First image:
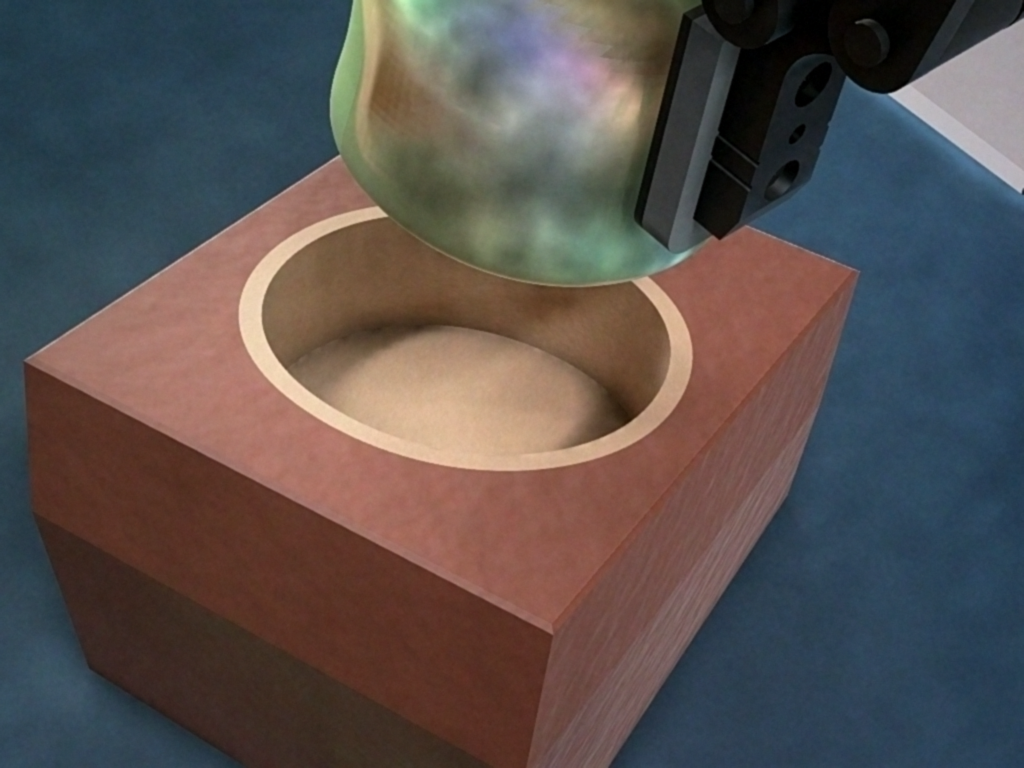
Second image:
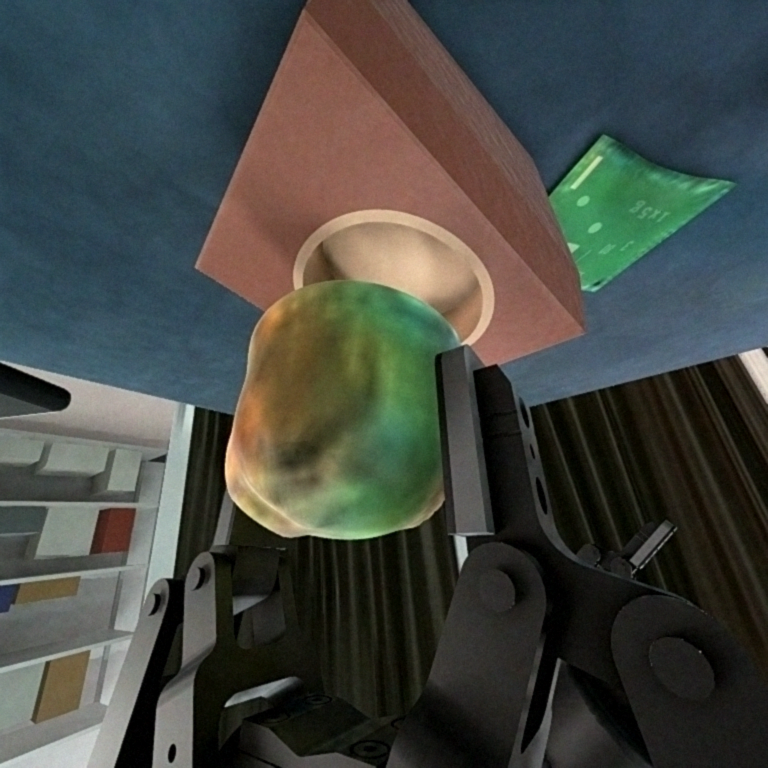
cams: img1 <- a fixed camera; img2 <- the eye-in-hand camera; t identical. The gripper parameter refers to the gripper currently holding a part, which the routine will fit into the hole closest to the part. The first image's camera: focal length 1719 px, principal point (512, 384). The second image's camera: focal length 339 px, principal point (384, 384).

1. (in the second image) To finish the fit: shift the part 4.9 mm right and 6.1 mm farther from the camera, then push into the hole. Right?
No. Tilt the part's tail end 8 degrees left and 4 degrees farther from the camera, pivoting on its leading end. Then make that move, and guide it straight in.
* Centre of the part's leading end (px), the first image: (531, 156)
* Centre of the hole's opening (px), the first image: (468, 323)
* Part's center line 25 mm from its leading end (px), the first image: (567, 19)
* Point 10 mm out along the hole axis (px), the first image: (475, 271)
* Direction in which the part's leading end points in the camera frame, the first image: [-0.19, 0.69, 0.70]
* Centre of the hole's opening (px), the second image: (389, 306)
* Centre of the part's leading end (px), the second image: (358, 356)
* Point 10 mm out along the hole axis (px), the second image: (383, 326)
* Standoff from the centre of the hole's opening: 28.8 mm
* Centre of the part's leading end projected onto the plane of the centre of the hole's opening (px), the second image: (379, 290)
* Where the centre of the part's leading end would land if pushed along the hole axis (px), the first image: (507, 310)
